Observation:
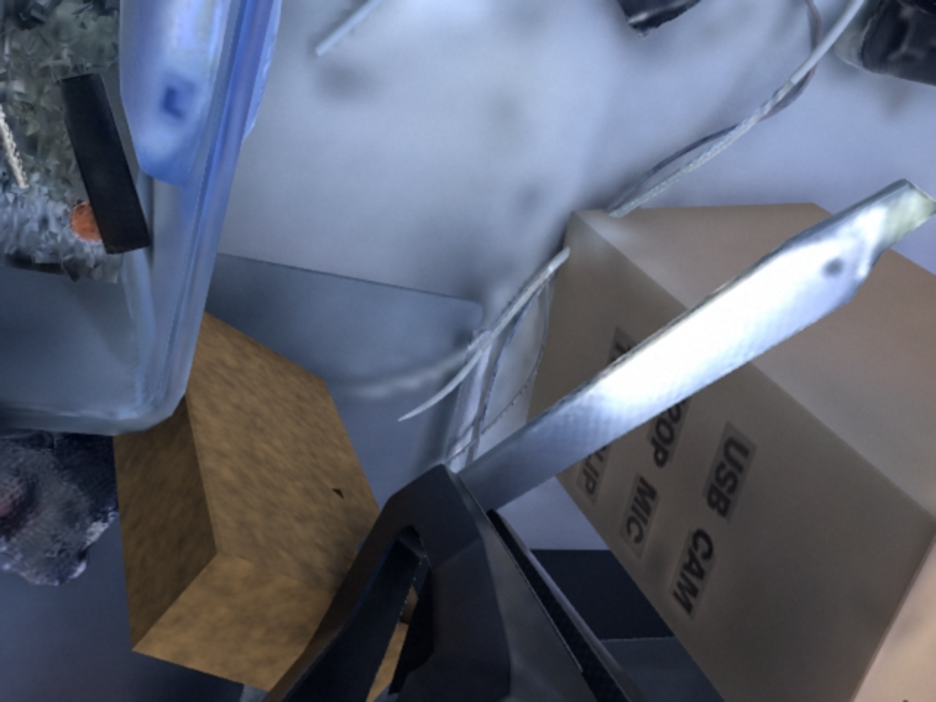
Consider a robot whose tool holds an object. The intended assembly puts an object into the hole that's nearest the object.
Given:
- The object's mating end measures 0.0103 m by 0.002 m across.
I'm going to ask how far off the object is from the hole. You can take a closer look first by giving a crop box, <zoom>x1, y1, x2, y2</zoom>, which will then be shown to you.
<zoom>330, 390, 560, 620</zoom>
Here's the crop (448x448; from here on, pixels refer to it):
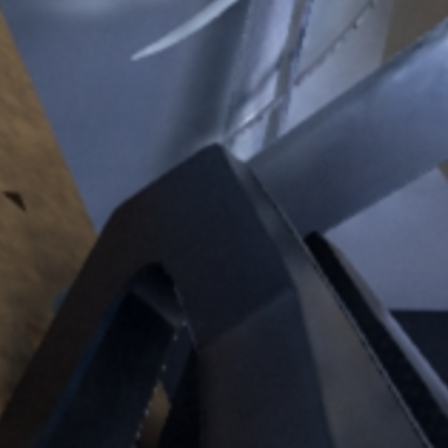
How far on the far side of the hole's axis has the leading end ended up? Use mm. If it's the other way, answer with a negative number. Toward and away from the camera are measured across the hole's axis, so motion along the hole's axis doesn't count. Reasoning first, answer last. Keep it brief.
Leading end at [79, 330], hole at [76, 355]
Gap along the axis ≈ 1.1 mm
Pushed straight in, it lands at [72, 338]
Its miss has a component of 10.2 px to the far side
Scale that way ≈ 4.24 px/mm
Offset = 10.2 / 4.24 = 2.4 mm
So: +2.4
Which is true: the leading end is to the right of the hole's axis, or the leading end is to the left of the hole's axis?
left
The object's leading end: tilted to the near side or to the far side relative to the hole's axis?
far side
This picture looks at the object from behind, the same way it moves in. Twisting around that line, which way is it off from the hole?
Clockwise.
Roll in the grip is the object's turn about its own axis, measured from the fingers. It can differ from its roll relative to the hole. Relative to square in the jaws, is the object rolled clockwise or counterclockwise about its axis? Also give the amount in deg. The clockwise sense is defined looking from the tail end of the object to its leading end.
0 degrees
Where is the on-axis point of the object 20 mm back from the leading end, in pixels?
[234, 231]
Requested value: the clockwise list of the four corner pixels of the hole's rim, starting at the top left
[23, 320], [115, 360], [128, 390], [34, 351]
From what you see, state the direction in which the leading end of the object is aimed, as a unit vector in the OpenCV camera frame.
[-0.78, 0.54, 0.32]
